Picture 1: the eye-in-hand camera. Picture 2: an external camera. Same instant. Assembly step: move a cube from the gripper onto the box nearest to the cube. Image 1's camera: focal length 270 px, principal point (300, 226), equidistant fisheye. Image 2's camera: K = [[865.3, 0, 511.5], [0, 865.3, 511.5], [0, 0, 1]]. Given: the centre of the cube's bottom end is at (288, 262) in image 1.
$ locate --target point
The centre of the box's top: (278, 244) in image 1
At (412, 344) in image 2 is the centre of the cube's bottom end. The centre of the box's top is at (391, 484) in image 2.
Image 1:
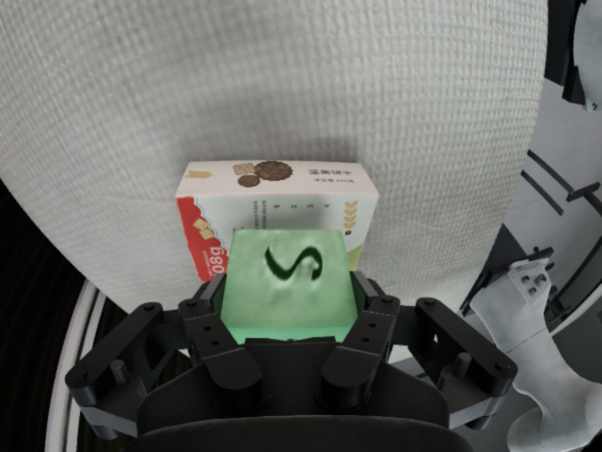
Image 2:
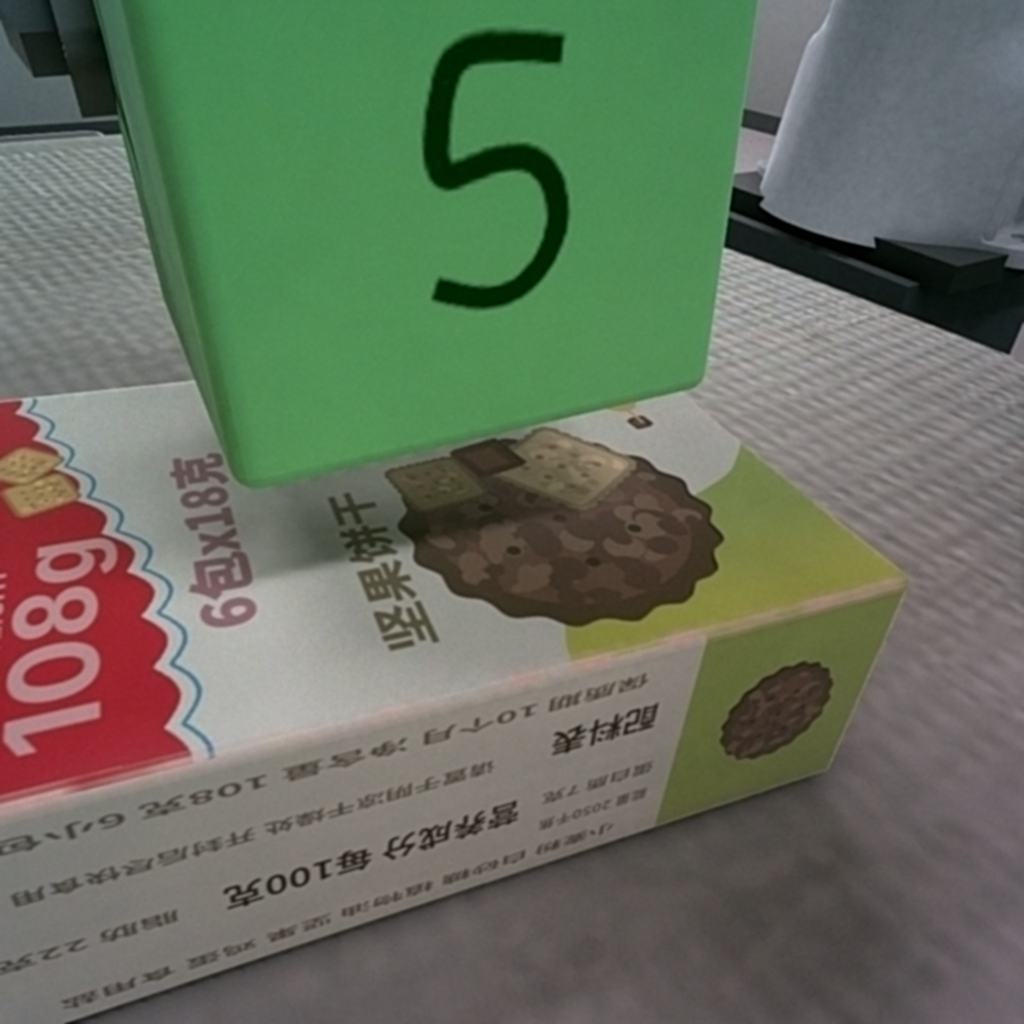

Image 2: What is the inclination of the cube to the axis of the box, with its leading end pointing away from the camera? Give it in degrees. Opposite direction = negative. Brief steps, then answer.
If it were straight, the cube would be seen about 66° from end-on
It's seen about 65° from end-on
Its rear end leans 66 - 65 = 1° toward the camera, so its leading end points away from the camera
So: +1

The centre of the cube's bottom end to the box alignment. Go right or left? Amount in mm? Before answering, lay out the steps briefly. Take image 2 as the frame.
Leading end at (412, 344), box at (391, 484)
Gap along the axis ≈ 23.6 mm
Pushed straight on, it lands at (411, 463)
Its miss has a component of 20.0 px right
Scale that way ≈ 5.58 px/mm
Offset = 20.0 / 5.58 = 3.6 mm
So: Left, 3.6 mm

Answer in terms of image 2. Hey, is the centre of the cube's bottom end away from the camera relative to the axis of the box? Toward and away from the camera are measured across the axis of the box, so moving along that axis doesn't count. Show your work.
Image 2: leading end at (412, 344), box at (391, 484)
Image 1: leading end at (288, 262), box at (278, 244)
Let g be the gap along the axis, d the offset away from image 2's camera, and s the offset to the right in image 2
s ≈ 3.6 mm
In image 2 it looks 23.6 mm out along the axis: 0.84 g + 0.55 d - 0.01 s = 23.6
In image 1 it looks 13.6 mm out along the axis: 0.73 g - 0.64 d + 0.24 s = 13.6
Solving: g = 23.6 mm, d = 7.0 mm
So: Yes

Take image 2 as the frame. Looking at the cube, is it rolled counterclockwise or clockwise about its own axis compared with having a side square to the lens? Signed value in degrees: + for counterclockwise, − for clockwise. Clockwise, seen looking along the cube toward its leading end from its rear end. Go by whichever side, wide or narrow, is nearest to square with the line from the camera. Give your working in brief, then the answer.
Across its leading end, its midline runs from (192, 386) to (600, 309)
Square to the camera, that would run from (194, 357) to (621, 332)
So it's rolled about 17° counterclockwise
So: +17

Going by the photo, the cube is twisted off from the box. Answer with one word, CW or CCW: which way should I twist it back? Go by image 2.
CW

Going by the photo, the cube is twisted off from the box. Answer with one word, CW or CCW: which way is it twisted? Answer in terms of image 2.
CCW

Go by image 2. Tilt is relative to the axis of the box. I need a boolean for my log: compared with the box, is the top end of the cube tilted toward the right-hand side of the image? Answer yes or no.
no

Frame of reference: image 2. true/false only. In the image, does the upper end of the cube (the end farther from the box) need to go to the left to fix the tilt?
false
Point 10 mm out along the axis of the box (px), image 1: (279, 253)
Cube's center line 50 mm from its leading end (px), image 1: (289, 323)
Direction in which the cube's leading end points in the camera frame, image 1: [-0.04, -0.68, 0.74]
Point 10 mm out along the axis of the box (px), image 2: (391, 435)
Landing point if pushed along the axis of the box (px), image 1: (285, 239)
